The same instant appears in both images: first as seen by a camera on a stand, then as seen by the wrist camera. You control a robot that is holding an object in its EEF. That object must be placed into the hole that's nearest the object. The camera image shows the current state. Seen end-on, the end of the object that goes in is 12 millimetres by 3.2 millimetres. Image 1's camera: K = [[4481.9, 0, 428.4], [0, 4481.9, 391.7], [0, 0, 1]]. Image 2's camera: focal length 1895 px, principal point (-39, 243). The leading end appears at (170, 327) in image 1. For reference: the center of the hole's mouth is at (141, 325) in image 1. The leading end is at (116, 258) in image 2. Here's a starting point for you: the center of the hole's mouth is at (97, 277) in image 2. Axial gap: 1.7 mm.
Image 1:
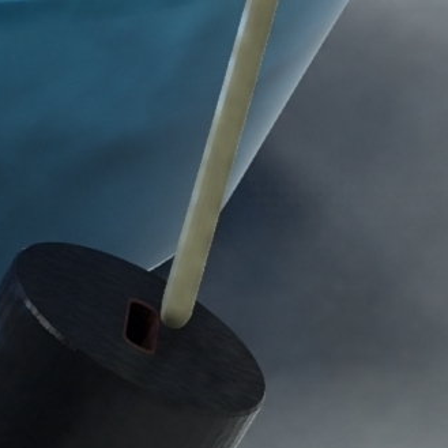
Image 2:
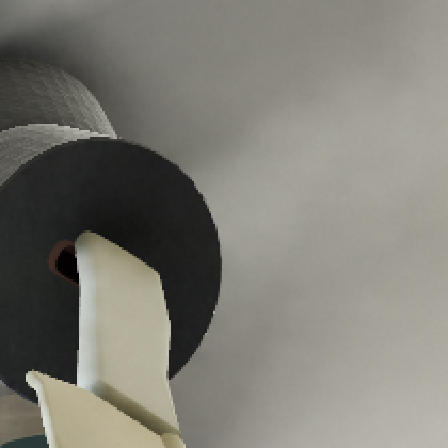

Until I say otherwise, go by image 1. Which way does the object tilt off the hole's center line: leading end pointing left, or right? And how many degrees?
15 degrees right
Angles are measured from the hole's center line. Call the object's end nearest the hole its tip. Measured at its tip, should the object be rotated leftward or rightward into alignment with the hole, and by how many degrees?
Leftward, 15°
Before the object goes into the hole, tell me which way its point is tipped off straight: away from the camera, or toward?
Toward
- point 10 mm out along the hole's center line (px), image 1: (179, 261)
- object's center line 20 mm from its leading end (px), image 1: (214, 174)
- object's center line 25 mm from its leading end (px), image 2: (128, 300)
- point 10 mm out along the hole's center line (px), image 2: (130, 290)
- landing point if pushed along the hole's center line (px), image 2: (111, 256)
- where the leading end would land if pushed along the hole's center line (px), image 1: (164, 338)
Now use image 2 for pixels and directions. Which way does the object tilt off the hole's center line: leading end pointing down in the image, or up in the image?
up
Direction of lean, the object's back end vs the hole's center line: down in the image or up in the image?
down
